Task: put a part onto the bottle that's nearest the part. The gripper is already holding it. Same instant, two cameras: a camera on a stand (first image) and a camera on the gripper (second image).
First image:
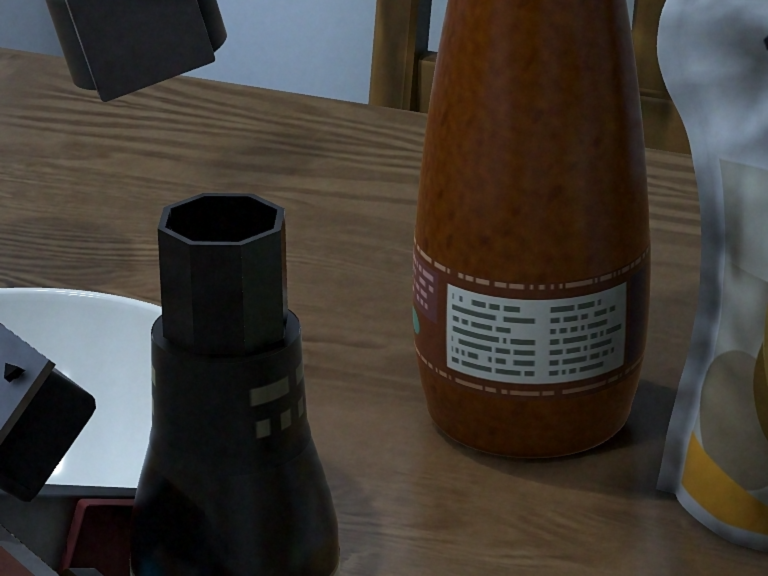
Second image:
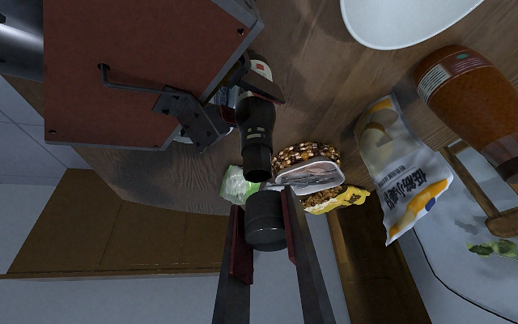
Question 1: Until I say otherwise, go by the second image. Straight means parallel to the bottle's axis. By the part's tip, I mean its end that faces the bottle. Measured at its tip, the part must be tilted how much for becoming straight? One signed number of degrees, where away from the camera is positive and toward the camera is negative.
-15°

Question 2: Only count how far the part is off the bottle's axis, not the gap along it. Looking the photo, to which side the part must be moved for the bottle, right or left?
Left

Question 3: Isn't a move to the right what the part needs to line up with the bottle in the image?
No

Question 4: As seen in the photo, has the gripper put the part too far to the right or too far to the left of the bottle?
It has put it too far to the right.

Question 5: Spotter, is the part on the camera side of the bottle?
Yes

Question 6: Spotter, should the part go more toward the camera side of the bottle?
No
